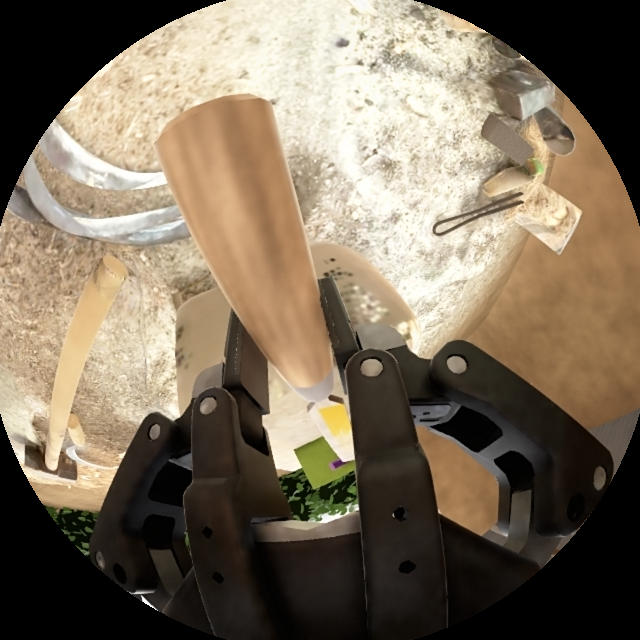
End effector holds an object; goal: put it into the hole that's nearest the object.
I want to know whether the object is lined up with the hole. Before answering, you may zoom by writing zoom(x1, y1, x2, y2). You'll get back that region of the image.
zoom(300, 410, 400, 510)
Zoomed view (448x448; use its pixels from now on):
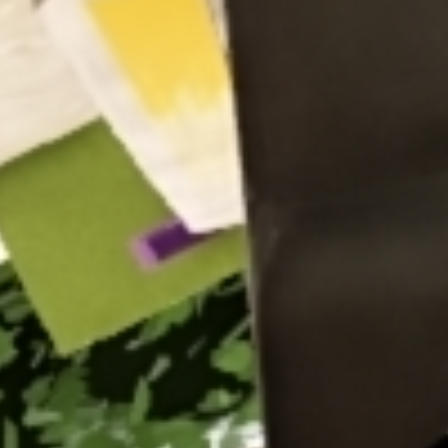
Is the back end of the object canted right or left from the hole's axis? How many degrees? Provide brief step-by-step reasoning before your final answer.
Leading end at [229, 217]
50 mm back along its center line: [210, 179]
If it were straight, that would be at [222, 215]
The difference has a component of 11.5 px left
At about 4.4 px/mm, that's 11.5 / 4.4 = 2.6 mm
Its back end leans asin(2.6 / 50) = 3° that way, so its leading end points right
Answer: 3 degrees left
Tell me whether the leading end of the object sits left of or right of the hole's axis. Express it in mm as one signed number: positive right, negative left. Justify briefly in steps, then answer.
Leading end at [229, 217], hole at [184, 232]
Gap along the axis ≈ 0.9 mm
Pushed straight in, it lands at [229, 217]
Its miss has a component of 46.0 px right
Scale that way ≈ 3.67 px/mm
Offset = 46.0 / 3.67 = 12.5 mm
Answer: 12.5
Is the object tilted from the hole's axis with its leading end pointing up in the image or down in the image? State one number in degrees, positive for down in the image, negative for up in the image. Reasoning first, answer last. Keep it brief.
Leading end at [229, 217]
50 mm back along its center line: [210, 179]
If it were straight, that would be at [222, 215]
The difference has a component of 36.8 px up in the image
At about 4.16 px/mm, that's 36.8 / 4.16 = 8.8 mm
Its back end leans asin(8.8 / 50) = 10° that way, so its leading end points down in the image
Answer: 10
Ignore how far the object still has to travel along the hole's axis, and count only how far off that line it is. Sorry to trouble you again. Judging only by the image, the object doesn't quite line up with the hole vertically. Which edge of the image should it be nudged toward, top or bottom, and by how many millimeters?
Bottom, 3.7 mm
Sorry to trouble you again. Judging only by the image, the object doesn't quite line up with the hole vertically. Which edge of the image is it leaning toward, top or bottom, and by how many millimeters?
Top, 3.7 mm
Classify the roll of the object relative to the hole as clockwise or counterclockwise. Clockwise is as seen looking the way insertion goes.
clockwise
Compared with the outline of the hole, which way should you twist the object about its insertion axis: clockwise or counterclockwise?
Twist it counterclockwise.
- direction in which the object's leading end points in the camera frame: [0.21, 0.70, 0.68]
